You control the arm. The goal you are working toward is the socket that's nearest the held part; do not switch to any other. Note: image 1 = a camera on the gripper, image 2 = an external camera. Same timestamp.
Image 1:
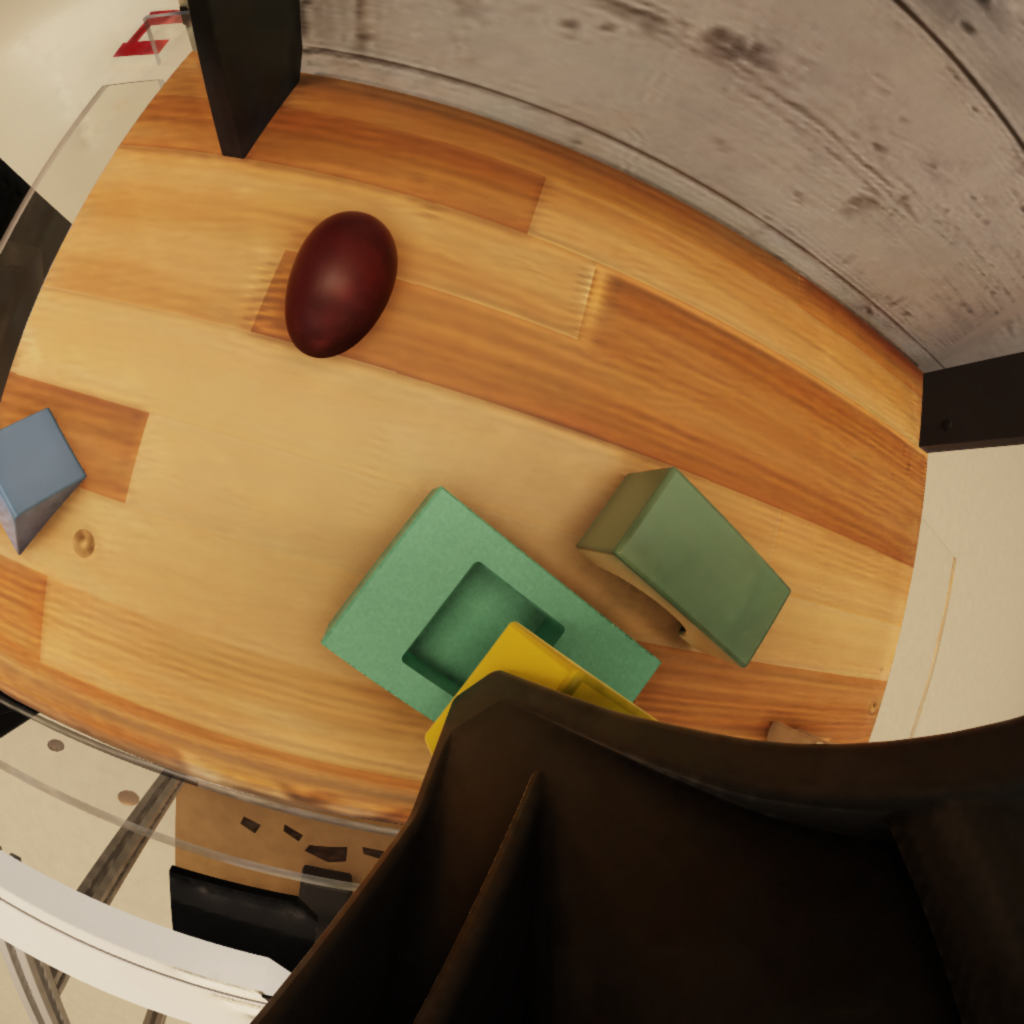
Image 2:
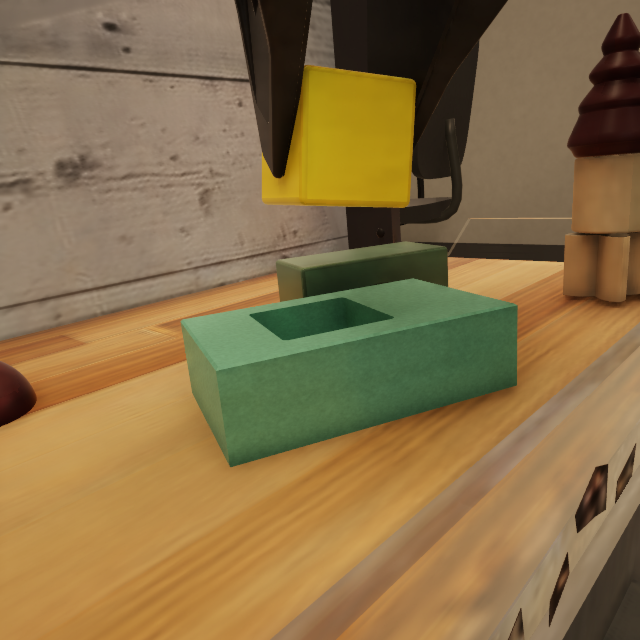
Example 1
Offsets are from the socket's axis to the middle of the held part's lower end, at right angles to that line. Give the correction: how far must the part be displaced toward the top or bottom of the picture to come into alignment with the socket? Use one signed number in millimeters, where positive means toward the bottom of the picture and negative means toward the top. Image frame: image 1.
-6.8 mm
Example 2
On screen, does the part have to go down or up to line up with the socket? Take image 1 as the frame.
Up
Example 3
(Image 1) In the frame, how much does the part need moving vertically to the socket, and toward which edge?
6.8 mm, toward the top edge
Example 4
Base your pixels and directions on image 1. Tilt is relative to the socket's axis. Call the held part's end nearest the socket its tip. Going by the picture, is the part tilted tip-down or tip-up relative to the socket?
tip-up
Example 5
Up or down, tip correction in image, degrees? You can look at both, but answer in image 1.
Down 4°
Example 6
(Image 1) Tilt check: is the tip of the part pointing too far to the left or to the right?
left
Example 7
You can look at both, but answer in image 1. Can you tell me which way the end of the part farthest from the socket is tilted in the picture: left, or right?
Right
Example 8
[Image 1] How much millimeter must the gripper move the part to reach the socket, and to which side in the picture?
0.7 mm to the left
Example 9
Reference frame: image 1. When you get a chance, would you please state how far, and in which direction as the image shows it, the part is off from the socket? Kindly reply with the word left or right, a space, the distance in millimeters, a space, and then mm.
right 0.7 mm
